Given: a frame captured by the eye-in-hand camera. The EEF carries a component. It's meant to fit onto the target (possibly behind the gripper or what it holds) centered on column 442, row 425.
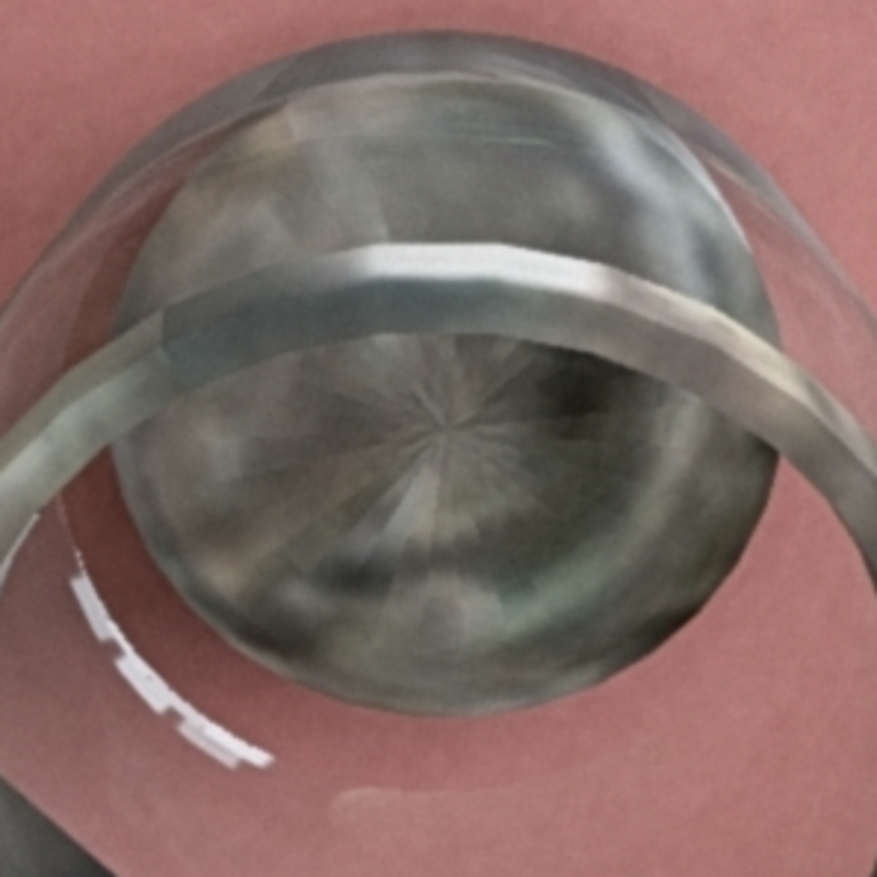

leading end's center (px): (439, 450)
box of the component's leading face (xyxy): [38, 53, 837, 806]
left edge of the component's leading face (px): (36, 424)
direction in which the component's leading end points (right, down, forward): [-0.03, -0.28, 0.96]
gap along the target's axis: 0.021 m
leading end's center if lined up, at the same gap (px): (437, 502)
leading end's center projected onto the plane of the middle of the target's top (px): (444, 378)
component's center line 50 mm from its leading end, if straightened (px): (419, 711)
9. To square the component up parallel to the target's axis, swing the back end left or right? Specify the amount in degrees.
left, 1 deg
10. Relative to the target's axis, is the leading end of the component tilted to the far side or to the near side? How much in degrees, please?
0 deg
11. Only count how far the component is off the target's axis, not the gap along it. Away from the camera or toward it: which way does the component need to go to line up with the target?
away
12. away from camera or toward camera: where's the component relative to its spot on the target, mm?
toward camera, 5 mm
